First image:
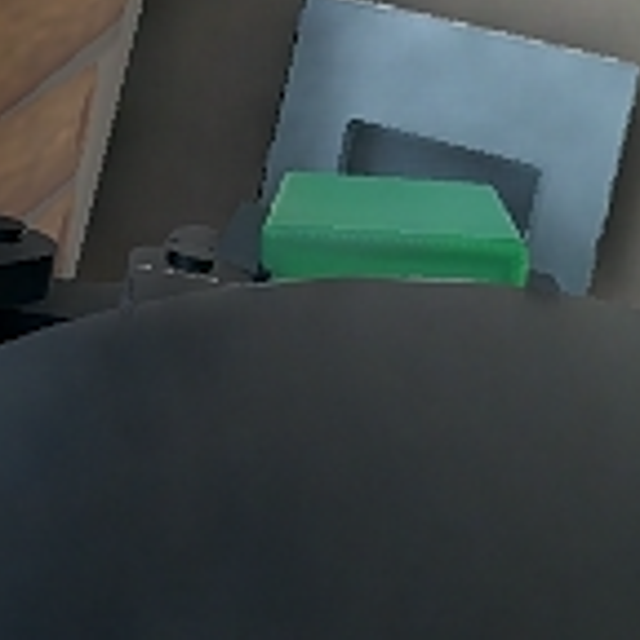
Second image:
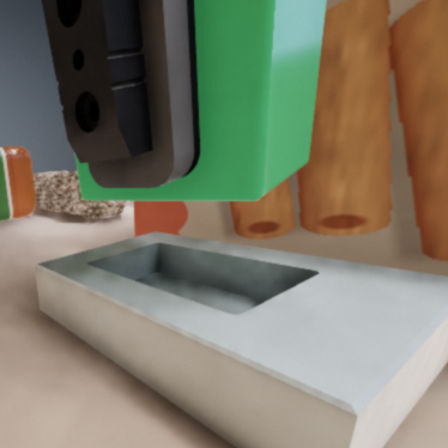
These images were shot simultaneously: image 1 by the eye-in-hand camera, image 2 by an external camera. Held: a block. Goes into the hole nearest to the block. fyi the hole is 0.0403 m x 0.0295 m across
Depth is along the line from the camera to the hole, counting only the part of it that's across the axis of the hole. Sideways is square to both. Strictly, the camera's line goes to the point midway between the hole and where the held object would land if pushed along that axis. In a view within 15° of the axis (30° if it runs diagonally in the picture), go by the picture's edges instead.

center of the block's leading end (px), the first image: (382, 319)
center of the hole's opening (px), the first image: (413, 272)
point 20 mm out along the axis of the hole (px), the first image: (399, 303)
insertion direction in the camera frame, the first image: [0.17, -0.01, 0.99]
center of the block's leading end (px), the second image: (182, 185)
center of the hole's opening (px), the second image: (185, 267)
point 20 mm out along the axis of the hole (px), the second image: (189, 181)
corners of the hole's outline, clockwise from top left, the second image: (84, 263), (158, 241), (321, 272), (238, 316)
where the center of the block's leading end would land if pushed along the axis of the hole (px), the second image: (179, 262)
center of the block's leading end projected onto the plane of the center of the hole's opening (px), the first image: (397, 288)
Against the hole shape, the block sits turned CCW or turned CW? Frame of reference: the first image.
CCW
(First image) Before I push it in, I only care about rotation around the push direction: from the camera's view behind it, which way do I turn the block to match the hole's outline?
Clockwise
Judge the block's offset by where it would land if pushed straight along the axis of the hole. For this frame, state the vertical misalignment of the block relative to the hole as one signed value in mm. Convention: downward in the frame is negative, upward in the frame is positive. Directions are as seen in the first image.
-2.4 mm
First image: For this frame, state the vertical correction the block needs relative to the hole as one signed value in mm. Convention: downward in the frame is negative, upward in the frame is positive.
+2.4 mm
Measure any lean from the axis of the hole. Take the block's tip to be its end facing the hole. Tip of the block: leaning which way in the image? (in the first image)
Left
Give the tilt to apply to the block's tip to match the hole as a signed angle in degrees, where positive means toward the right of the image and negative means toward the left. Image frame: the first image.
+7°
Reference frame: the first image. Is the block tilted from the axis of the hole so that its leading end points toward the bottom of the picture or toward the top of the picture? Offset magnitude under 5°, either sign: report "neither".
neither
